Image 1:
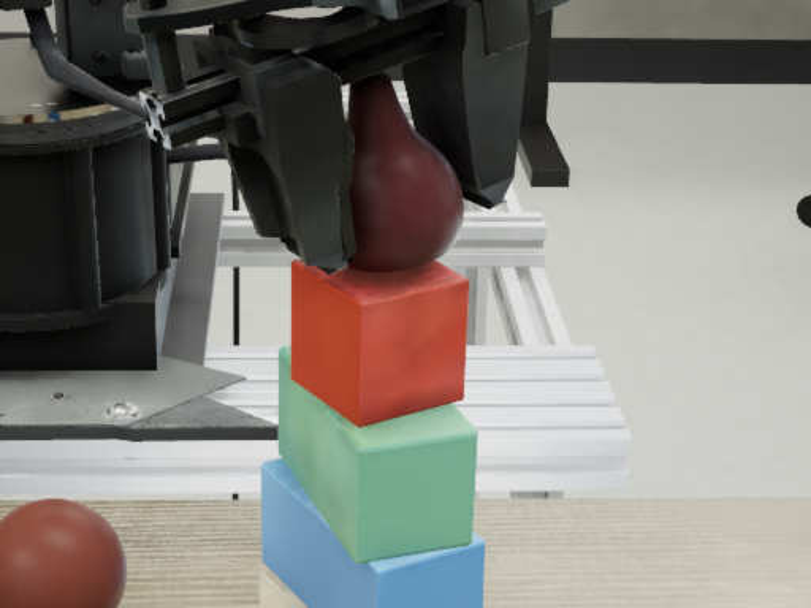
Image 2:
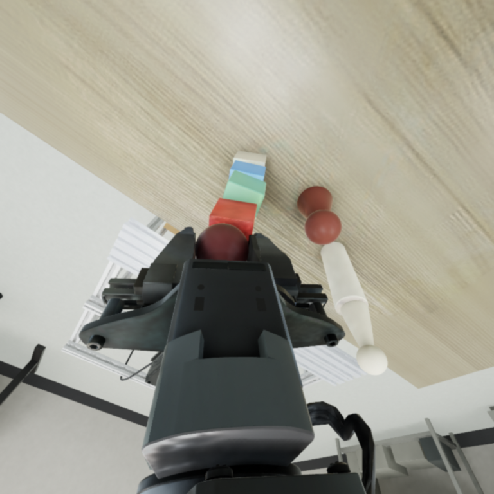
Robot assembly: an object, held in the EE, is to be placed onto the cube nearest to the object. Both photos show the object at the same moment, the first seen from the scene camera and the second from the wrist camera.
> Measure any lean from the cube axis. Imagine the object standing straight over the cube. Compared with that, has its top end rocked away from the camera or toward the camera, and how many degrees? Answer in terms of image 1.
Toward the camera, 6 degrees.
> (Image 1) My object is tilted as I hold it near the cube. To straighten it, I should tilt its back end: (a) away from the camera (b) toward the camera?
a
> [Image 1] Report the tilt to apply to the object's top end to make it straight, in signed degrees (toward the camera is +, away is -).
-6°
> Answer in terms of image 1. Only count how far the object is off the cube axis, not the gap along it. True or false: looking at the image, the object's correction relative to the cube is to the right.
False
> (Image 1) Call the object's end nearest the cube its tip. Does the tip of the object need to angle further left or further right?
Further left
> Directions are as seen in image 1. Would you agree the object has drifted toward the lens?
No
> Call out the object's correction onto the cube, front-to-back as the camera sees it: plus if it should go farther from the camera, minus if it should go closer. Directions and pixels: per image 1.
-2 mm
